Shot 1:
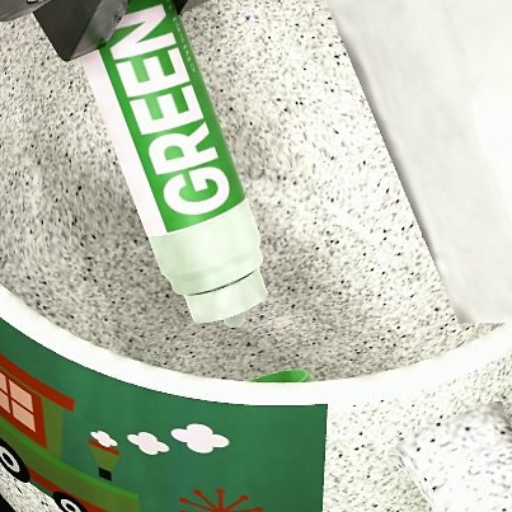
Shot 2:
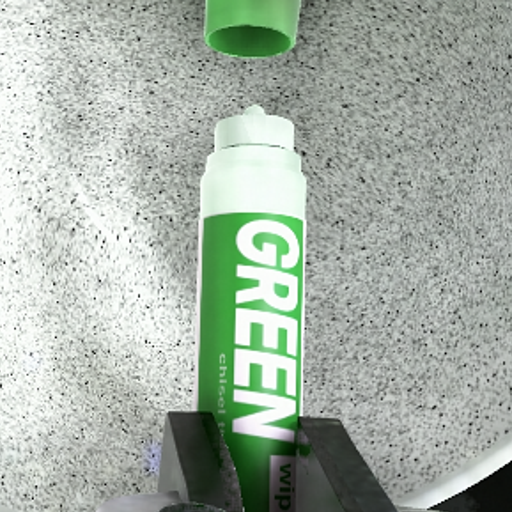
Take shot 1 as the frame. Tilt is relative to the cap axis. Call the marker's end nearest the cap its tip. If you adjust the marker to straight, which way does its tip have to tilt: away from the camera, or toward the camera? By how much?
Toward the camera, 2 degrees
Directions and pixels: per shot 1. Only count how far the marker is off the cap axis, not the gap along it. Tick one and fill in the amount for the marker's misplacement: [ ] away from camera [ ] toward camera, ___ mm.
Toward camera, 1.2 mm
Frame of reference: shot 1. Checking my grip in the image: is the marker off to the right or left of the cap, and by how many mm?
Left, 1.5 mm
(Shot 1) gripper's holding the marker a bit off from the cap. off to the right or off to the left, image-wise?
to the left
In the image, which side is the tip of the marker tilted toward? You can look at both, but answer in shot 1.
Right
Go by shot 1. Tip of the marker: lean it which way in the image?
Left
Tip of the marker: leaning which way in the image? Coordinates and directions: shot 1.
Right
